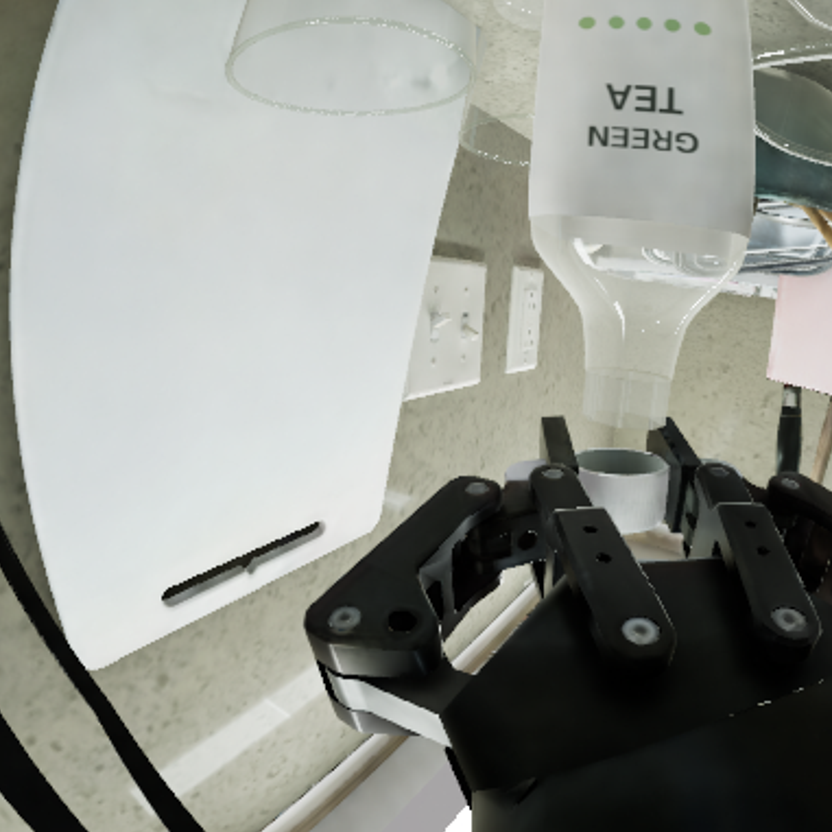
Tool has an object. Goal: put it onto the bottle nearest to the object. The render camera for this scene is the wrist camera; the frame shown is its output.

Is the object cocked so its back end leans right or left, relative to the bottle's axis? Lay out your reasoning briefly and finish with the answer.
Leading end at (618, 461)
10 mm back along its center line: (616, 493)
If it were straight, that would be at (613, 493)
The difference has a component of 2.6 px right
At about 3.35 px/mm, that's 2.6 / 3.35 = 0.8 mm
Its back end leans asin(0.8 / 10) = 5° that way, so its leading end points left
Answer: right
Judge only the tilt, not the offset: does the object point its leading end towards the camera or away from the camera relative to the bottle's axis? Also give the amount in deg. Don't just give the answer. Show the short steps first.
Leading end at (618, 461)
10 mm back along its center line: (616, 493)
If it were straight, that would be at (613, 493)
The difference has a component of 0.0 px away from the camera
At about 1.14 px/mm, that's 0.0 / 1.14 = 0.0 mm
Its back end leans asin(0.0 / 10) = 0° that way
Answer: 0°
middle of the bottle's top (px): (623, 419)
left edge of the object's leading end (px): (566, 457)
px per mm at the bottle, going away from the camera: 0.7
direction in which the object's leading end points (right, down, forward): [-0.01, -0.95, -0.31]
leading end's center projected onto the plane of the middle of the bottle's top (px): (622, 424)
